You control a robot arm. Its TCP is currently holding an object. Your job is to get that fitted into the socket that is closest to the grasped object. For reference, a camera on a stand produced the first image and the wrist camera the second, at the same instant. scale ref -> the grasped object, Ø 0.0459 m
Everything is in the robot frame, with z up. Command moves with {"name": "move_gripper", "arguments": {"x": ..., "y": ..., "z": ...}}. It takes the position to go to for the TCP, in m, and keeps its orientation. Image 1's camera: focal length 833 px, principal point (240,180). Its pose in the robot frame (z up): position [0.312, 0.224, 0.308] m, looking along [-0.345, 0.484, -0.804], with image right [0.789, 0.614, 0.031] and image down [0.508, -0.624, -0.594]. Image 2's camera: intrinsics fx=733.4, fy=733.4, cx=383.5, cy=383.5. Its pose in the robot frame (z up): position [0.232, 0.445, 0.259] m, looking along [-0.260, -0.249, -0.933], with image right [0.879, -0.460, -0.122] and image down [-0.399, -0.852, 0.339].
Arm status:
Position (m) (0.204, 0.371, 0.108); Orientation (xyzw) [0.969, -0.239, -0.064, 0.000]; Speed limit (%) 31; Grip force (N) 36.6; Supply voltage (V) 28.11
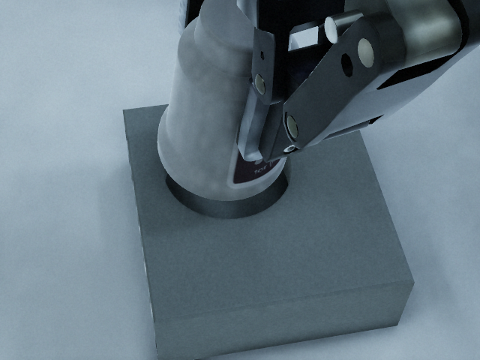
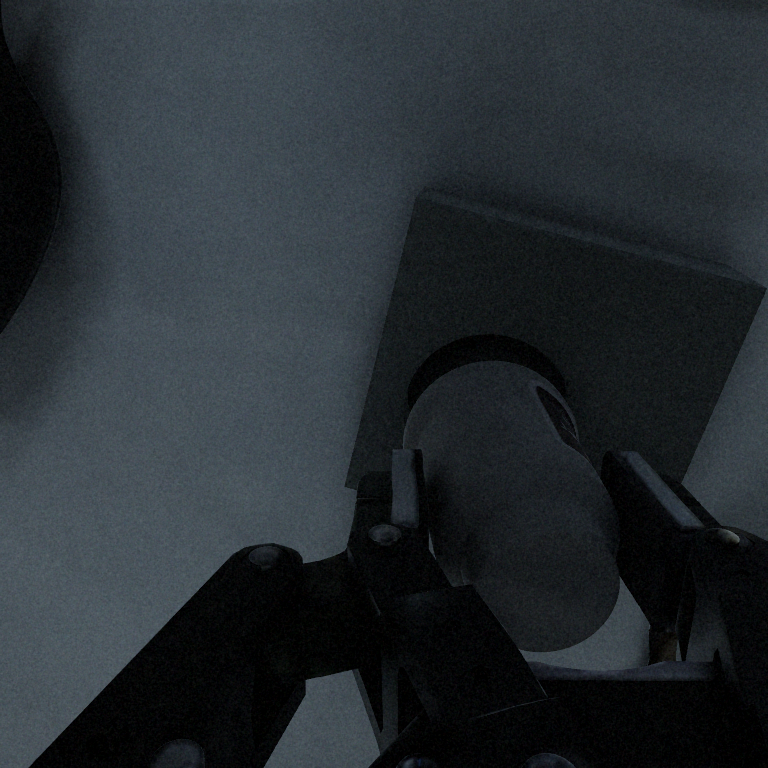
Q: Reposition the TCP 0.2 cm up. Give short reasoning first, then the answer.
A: Now at (0.204, 0.371, 0.108)
Move by (0.000, 0.000, 0.002)
x: 0.204 + 0.000 = 0.204
y: 0.371 + 0.000 = 0.371
z: 0.108 + 0.002 = 0.110
So: {"name": "move_gripper", "arguments": {"x": 0.204, "y": 0.371, "z": 0.110}}

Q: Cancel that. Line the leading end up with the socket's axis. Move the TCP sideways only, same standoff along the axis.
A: {"name": "move_gripper", "arguments": {"x": 0.205, "y": 0.373, "z": 0.108}}
